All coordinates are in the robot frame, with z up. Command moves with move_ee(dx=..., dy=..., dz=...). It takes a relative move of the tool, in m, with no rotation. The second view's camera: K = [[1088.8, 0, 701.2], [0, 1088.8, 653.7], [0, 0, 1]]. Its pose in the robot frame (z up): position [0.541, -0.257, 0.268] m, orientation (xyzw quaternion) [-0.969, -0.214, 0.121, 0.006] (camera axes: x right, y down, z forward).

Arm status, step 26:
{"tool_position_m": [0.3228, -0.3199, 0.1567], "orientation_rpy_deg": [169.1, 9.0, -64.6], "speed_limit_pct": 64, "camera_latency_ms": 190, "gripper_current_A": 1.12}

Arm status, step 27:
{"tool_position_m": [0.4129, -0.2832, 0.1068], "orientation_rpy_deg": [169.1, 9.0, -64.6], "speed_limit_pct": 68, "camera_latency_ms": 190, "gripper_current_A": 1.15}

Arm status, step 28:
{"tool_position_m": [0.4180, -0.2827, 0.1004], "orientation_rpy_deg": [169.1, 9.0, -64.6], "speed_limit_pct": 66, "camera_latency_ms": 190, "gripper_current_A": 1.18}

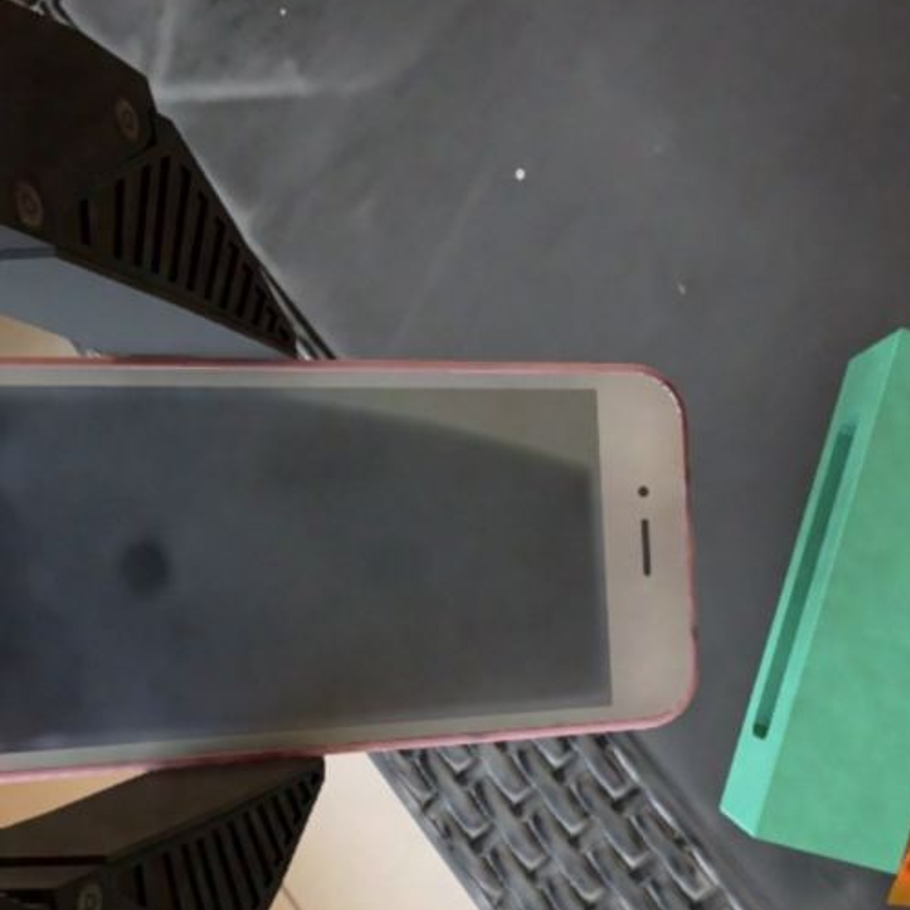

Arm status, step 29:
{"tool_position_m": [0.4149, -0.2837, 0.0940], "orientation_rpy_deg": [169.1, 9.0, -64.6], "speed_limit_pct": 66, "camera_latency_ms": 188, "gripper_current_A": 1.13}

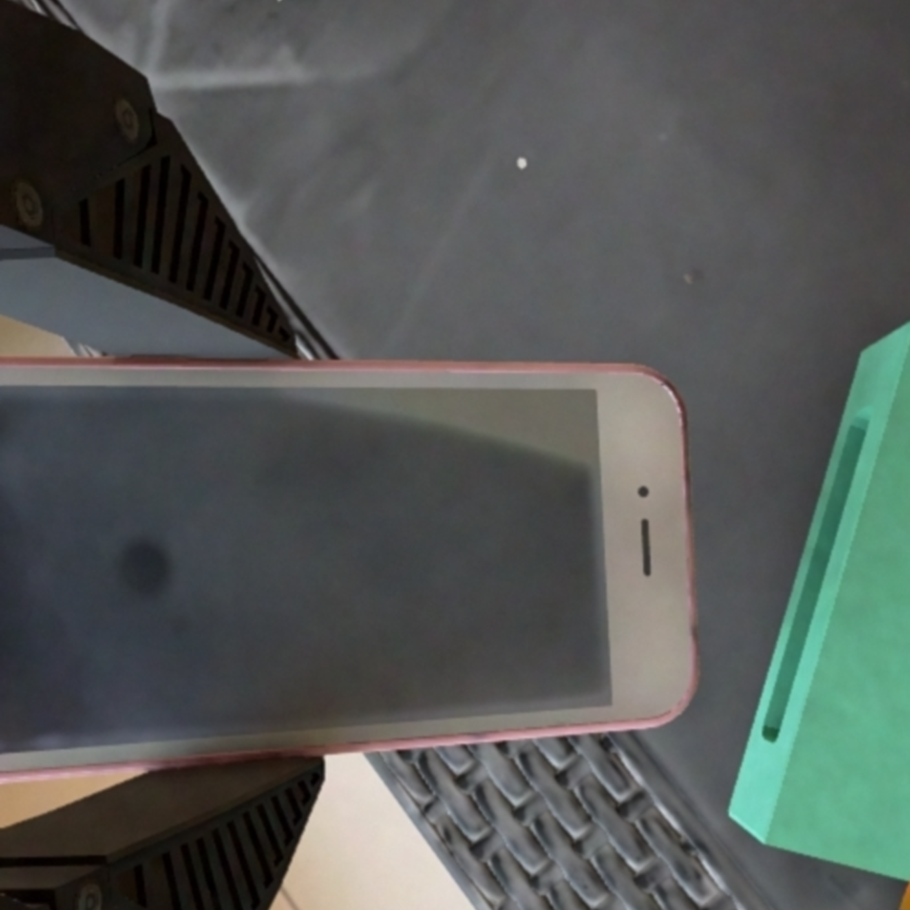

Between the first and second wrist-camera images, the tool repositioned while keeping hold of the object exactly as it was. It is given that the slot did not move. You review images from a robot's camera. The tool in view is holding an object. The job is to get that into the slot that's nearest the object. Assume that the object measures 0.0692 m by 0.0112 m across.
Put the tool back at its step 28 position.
move_ee(dx=0.0031, dy=0.0010, dz=0.0064)

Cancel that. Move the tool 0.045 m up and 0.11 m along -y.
move_ee(dx=0.0000, dy=-0.1100, dz=0.0450)

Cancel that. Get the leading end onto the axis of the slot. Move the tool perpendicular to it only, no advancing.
move_ee(dx=-0.0003, dy=0.0024, dz=0.0002)
